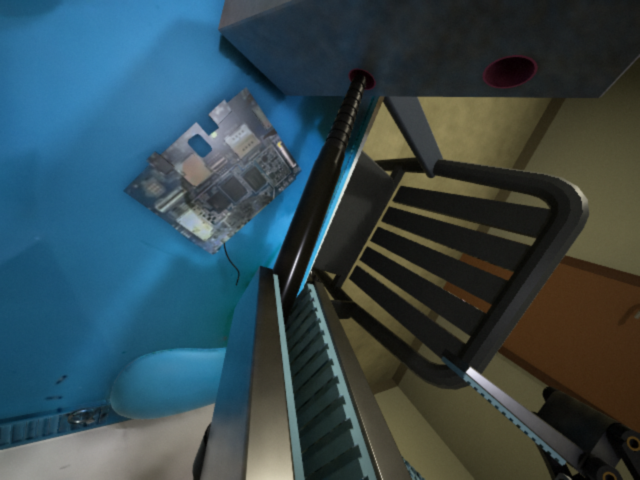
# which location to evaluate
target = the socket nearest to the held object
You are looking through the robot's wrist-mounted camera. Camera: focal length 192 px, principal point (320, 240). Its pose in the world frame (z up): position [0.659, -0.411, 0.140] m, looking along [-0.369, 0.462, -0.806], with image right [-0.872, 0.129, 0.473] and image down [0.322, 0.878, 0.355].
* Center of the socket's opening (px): (361, 79)
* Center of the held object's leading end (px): (360, 79)
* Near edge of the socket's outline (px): (365, 71)
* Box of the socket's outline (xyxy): [349, 69, 374, 89]
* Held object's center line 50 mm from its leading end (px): (321, 182)
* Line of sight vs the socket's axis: 60°
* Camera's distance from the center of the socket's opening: 11.5 cm
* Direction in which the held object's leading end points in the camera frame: [0.34, -0.94, 0.08]
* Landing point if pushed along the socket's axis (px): (361, 76)
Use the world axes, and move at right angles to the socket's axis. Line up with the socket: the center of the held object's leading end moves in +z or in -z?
-z
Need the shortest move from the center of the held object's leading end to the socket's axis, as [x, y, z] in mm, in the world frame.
[-1.4, 0.9, -1.4]
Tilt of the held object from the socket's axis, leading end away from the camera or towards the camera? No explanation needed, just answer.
Away
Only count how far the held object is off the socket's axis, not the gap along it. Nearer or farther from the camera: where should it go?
farther
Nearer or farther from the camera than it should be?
nearer
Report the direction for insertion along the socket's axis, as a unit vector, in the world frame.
[-0.55, -0.84, 0.00]
